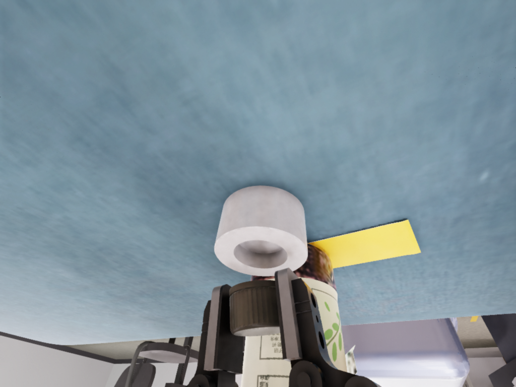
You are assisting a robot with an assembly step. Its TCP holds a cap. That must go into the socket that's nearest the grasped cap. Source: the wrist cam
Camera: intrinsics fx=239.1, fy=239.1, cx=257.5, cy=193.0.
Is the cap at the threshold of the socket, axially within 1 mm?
No
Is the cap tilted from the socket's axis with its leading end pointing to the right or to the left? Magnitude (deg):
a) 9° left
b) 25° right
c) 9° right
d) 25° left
a
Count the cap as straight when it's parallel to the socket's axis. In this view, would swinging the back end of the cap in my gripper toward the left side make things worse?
No
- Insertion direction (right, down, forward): [0.07, -0.71, 0.70]
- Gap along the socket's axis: 2.04 cm
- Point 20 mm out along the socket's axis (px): x=258, y=288
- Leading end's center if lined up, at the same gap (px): x=258, y=289
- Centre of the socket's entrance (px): x=260, y=255
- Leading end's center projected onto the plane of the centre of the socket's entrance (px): x=260, y=255
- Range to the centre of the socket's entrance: 14.6 cm
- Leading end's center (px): x=257, y=289
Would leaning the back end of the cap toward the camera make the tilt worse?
No
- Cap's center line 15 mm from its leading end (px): x=260, y=320
